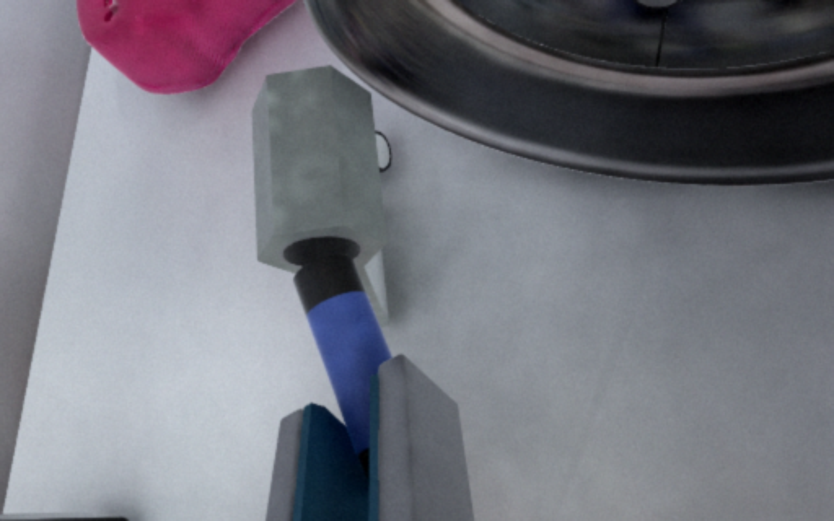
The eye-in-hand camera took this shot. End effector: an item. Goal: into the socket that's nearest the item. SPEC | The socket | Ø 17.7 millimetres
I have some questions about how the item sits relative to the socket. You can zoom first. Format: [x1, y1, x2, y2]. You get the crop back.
[160, 140, 430, 410]
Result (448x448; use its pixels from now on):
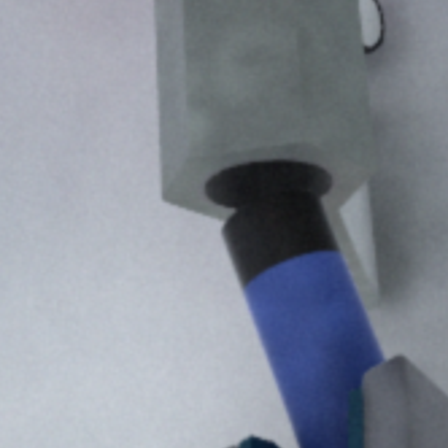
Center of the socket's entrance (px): (269, 186)
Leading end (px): (266, 205)
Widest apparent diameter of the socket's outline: 130 px
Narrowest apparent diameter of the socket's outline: 50 px
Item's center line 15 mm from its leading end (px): (305, 305)
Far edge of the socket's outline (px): (270, 210)
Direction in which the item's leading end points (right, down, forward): [-0.38, -0.86, 0.33]
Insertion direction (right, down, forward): [-0.12, -0.92, 0.37]
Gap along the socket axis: 4 mm
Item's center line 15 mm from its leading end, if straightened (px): (274, 312)
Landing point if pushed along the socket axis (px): (264, 179)
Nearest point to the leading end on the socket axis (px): (271, 212)
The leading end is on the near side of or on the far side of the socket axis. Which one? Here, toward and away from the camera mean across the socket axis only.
Near side
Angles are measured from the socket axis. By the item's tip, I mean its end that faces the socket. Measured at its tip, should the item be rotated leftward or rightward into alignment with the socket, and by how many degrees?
Rightward, 16°
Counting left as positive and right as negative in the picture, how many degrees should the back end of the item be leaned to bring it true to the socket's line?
16°
